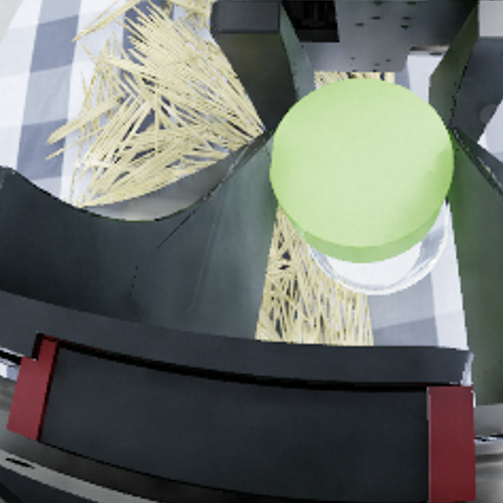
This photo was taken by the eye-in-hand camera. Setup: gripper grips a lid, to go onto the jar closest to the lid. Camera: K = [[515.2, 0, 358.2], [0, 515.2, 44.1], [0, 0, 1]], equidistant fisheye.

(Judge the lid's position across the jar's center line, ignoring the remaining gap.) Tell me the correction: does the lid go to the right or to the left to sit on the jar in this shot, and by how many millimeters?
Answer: To the right, 4.4 millimeters
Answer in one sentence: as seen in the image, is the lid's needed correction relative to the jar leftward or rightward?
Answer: Its needed correction is rightward.
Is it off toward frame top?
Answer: Yes
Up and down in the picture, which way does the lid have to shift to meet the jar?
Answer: Down
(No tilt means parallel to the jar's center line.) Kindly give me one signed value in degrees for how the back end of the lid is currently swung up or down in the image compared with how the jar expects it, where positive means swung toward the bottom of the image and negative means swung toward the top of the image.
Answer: -8°
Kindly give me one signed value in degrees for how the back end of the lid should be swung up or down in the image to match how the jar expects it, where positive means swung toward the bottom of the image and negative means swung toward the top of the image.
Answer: +8°
